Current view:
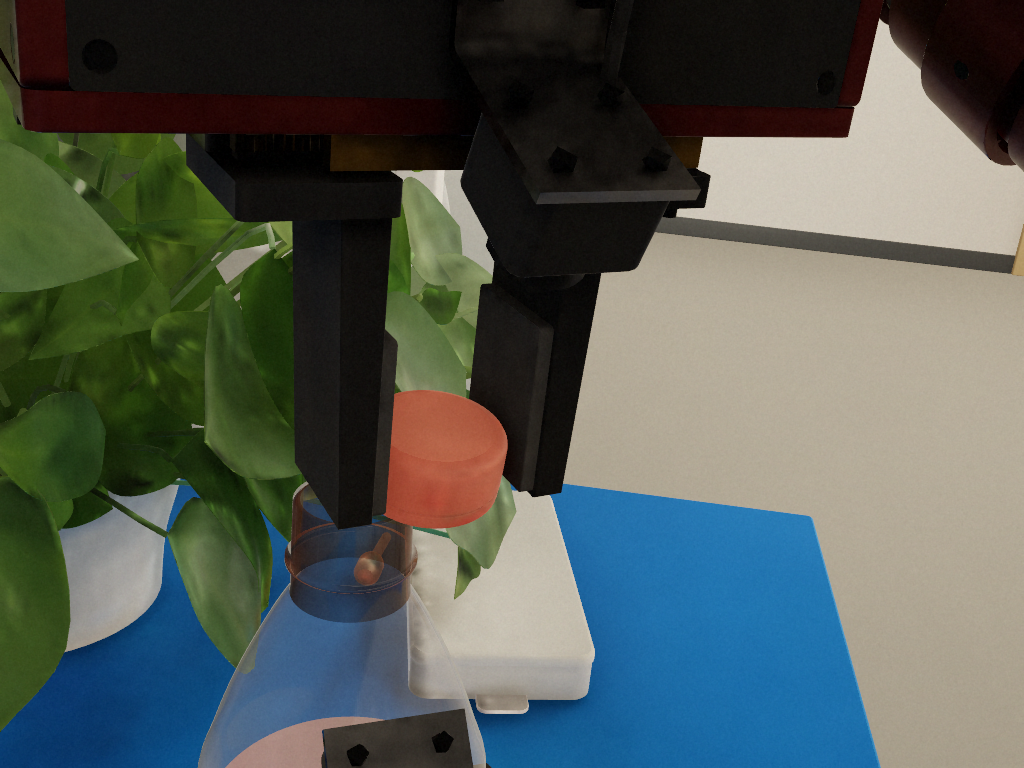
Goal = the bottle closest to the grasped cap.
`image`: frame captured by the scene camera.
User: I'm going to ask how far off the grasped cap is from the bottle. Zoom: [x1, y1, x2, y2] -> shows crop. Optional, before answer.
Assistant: [260, 260, 660, 660]
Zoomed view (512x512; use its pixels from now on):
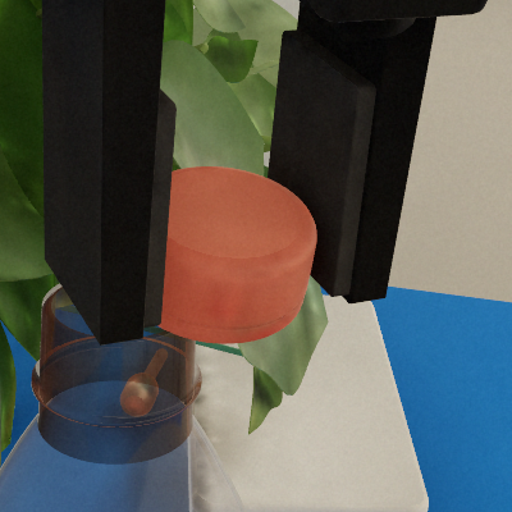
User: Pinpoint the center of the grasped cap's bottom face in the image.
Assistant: [213, 286]
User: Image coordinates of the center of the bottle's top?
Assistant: [120, 304]
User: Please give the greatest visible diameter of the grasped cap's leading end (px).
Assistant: 182 px
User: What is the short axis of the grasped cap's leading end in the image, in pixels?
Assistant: 110 px
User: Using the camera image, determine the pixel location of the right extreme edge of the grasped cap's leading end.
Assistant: [303, 295]
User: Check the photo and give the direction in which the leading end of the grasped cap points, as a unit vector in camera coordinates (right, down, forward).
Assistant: [-0.17, 0.84, 0.52]
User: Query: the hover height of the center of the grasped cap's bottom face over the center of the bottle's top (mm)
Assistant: 5.6 mm
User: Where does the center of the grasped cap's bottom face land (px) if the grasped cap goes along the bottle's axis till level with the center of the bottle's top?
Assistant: [211, 317]
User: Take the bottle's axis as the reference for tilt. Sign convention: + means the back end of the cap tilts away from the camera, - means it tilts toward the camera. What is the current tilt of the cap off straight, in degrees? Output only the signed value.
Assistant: -10
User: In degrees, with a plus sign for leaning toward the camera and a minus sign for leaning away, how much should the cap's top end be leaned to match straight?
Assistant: -10°
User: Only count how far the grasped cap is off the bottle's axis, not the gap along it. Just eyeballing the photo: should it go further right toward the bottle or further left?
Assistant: It should go further left.
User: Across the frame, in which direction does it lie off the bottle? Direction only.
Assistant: right
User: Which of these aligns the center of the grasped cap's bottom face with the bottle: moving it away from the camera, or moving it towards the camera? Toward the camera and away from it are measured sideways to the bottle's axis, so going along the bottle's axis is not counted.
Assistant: Away
